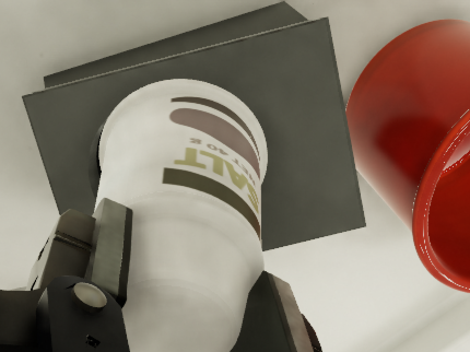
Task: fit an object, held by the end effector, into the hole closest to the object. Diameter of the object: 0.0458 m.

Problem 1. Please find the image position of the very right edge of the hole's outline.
(235, 170)

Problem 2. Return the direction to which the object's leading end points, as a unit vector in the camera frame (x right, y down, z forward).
[0.02, -0.63, 0.77]

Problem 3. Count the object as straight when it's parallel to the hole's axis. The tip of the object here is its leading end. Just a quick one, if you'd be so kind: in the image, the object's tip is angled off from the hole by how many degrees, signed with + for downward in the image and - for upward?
-22°

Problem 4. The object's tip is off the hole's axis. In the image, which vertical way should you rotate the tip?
Down

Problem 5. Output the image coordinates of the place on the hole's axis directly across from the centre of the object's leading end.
(157, 191)

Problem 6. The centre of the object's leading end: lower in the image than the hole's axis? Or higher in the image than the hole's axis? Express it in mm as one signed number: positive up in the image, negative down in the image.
9.7

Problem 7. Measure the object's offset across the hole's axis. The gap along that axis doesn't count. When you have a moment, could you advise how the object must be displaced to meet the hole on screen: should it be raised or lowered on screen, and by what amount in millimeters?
Lowered, 9.7 mm

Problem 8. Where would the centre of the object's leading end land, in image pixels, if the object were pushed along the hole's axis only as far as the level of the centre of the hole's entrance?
(184, 140)

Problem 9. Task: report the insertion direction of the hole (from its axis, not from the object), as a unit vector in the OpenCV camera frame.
[-0.02, -0.30, 0.95]

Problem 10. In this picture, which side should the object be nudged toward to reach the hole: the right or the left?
It should be nudged toward the left.

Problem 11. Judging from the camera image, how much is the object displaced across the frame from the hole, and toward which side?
7.4 mm toward the right

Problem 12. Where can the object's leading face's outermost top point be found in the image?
(181, 78)

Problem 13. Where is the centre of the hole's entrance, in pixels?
(161, 170)

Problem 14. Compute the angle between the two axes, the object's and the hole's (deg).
22°
